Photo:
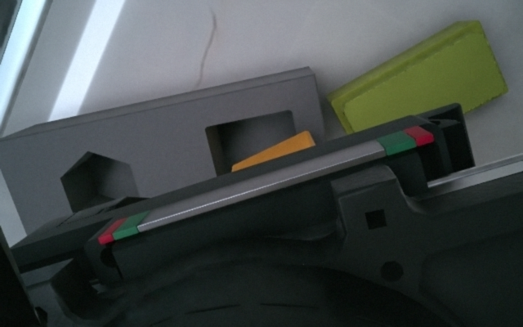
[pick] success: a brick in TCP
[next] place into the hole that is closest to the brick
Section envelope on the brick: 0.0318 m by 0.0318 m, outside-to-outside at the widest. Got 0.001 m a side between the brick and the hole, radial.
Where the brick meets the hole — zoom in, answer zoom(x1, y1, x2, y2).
zoom(160, 77, 410, 327)
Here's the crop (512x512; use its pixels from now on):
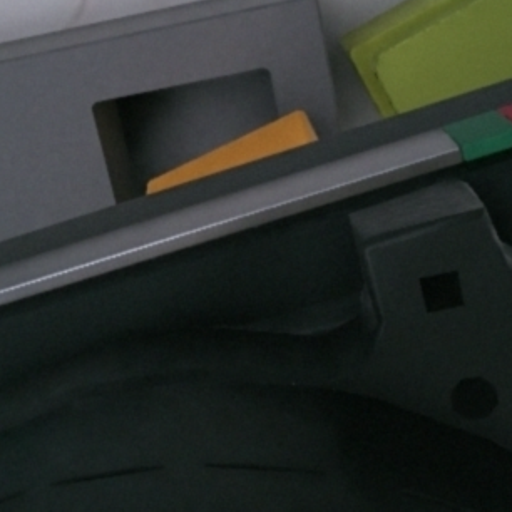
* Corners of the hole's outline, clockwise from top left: (90, 103), (269, 66), (302, 236), (132, 268)
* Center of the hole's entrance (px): (198, 171)

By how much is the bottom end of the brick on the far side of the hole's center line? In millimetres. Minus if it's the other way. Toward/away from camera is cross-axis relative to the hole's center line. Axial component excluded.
+7

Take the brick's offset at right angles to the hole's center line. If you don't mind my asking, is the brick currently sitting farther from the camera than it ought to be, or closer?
farther

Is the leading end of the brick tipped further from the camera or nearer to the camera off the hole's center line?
Nearer

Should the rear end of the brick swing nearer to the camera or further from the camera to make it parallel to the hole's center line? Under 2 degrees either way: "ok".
Nearer

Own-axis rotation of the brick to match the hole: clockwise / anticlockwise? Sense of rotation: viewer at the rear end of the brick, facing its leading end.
Clockwise

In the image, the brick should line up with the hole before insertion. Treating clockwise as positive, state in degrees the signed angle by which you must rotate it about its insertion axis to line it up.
+15°
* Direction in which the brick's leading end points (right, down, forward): [0.01, -0.40, 0.92]

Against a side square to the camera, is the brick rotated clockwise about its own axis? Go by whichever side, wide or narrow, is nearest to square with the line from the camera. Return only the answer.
No
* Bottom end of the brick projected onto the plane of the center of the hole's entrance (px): (260, 208)
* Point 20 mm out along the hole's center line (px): (192, 205)
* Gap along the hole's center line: 4 mm
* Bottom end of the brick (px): (261, 216)
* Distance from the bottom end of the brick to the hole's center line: 14 mm
